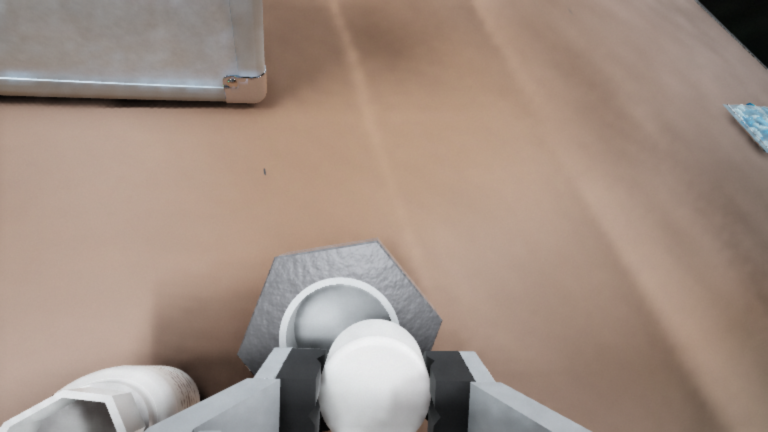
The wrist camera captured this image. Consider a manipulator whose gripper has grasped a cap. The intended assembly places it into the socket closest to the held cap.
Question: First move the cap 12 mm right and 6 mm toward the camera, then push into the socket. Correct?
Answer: No. That move goes the wrong way. Move the cap 12 mm left and 6 mm toward the camera. Then push it straight in.
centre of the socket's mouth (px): (340, 338)
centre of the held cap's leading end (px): (374, 366)
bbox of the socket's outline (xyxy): [286, 284, 393, 392]
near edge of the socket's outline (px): (348, 284)
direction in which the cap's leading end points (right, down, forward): [-0.03, -0.01, 1.00]
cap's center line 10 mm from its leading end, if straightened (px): (374, 385)
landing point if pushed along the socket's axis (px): (375, 365)
